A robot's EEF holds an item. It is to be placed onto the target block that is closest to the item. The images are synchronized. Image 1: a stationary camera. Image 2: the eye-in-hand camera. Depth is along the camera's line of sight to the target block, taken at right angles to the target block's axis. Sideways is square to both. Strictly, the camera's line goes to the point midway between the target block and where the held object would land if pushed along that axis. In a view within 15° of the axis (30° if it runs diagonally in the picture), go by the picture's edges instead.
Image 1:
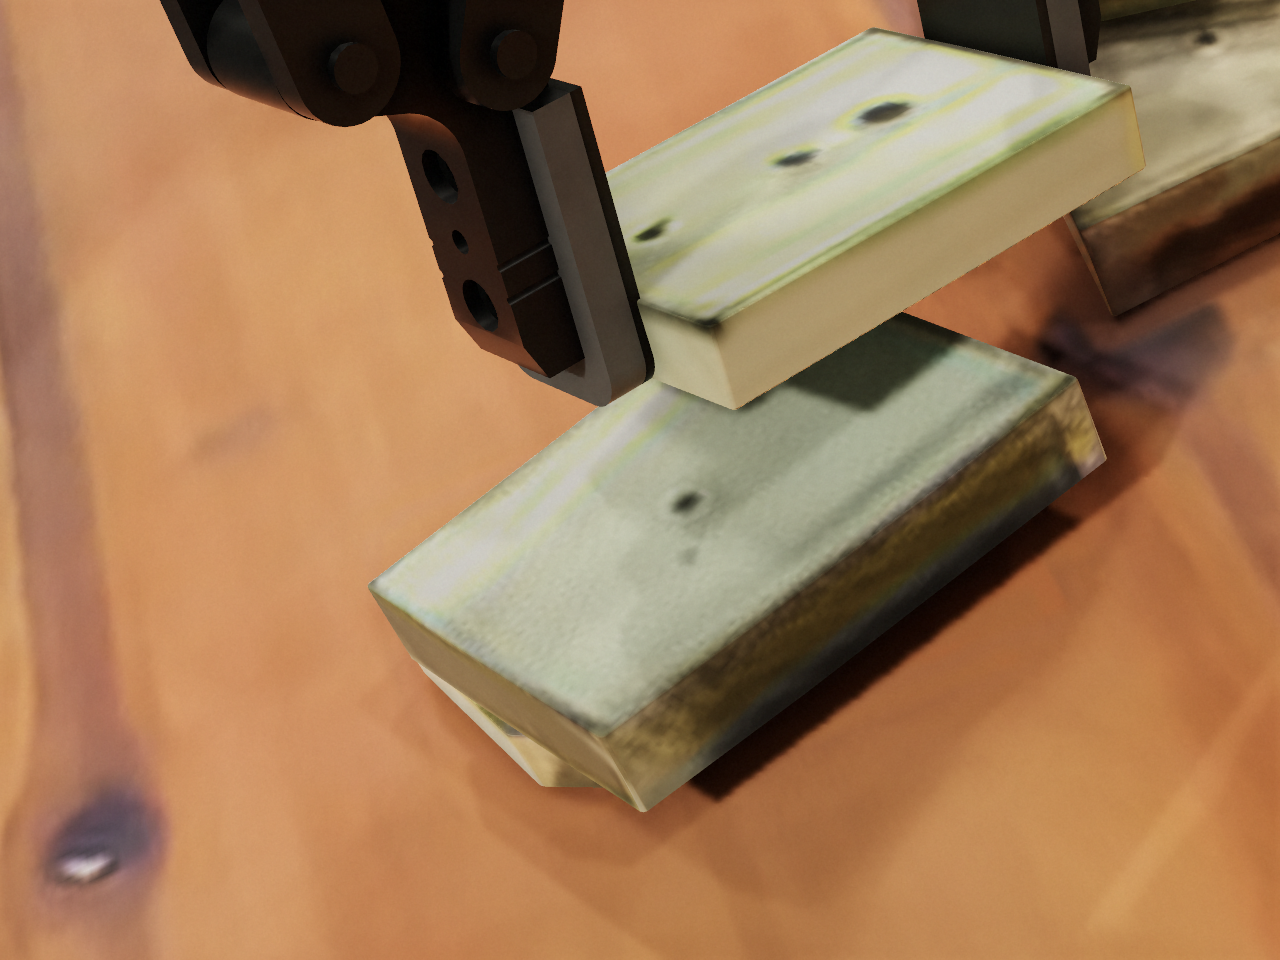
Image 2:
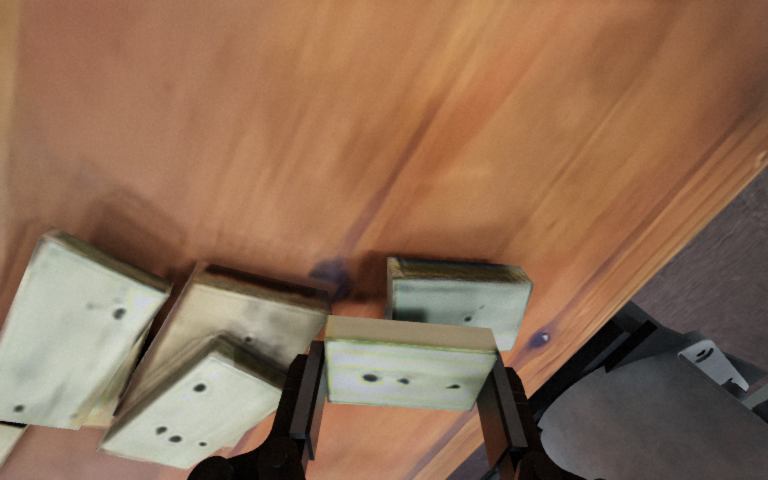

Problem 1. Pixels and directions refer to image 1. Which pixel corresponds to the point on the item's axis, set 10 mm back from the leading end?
(804, 168)

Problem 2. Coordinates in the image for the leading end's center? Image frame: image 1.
(822, 242)

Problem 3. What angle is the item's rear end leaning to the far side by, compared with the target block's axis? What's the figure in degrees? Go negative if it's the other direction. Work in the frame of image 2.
1.0

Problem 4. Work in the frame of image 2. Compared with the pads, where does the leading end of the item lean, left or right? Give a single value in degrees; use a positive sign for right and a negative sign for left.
0.1

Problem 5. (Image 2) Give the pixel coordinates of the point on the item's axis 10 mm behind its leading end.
(403, 377)

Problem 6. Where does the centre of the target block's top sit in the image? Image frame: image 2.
(460, 319)

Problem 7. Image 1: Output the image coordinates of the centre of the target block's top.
(711, 483)

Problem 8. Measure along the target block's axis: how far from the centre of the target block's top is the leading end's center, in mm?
11.1 mm

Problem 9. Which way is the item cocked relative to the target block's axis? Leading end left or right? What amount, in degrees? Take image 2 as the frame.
14.7° right

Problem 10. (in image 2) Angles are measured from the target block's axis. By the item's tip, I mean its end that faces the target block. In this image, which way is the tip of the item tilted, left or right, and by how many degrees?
Right, 14.7 degrees

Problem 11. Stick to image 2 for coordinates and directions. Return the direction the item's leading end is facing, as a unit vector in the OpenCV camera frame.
[0.03, -0.61, 0.80]

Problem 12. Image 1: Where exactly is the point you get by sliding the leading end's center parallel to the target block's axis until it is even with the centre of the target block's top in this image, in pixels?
(849, 308)

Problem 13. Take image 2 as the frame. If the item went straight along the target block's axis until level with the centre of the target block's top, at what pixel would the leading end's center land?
(397, 335)

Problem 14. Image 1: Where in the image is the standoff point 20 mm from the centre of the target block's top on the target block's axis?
(653, 365)

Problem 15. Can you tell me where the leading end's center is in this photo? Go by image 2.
(403, 355)
